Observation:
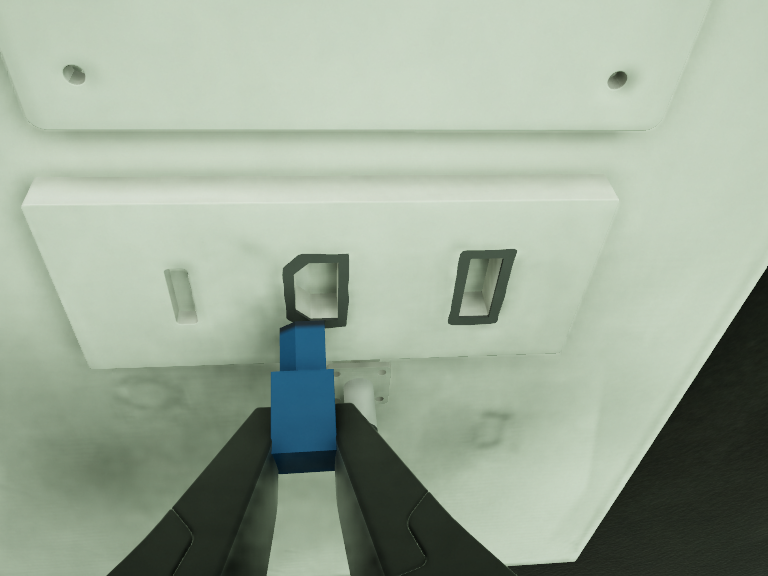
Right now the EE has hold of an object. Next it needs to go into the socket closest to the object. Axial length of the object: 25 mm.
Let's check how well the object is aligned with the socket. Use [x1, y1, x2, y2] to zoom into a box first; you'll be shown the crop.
[70, 220, 410, 560]
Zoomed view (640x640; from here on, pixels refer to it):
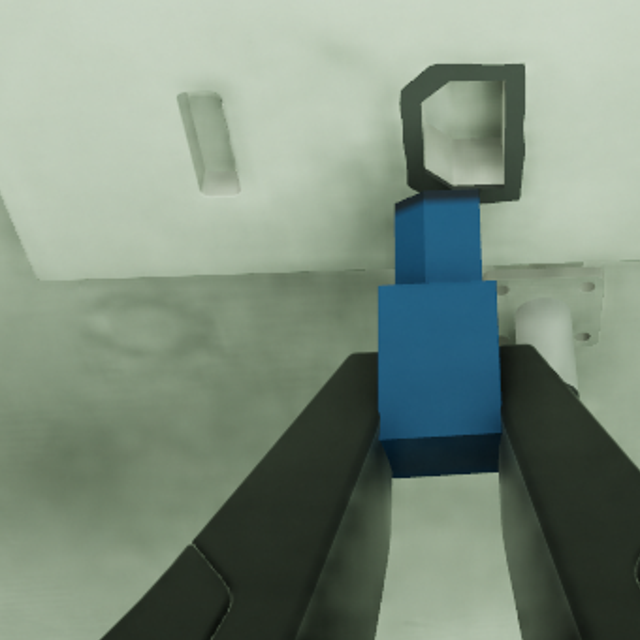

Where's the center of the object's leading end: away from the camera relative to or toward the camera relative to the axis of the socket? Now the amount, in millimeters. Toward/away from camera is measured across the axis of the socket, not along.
Toward, 0.3 mm

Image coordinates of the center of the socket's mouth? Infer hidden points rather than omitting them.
[464, 137]

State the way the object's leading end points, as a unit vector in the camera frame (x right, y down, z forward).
[-0.07, -0.90, 0.42]

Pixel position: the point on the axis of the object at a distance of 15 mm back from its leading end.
[441, 355]

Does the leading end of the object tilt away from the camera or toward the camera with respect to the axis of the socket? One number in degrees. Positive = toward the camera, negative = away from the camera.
19

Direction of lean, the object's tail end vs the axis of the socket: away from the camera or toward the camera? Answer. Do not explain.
Away

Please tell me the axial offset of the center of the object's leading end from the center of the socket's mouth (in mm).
12.9 mm

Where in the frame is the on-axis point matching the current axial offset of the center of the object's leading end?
[466, 222]

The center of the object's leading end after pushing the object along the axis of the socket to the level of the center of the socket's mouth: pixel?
[438, 136]
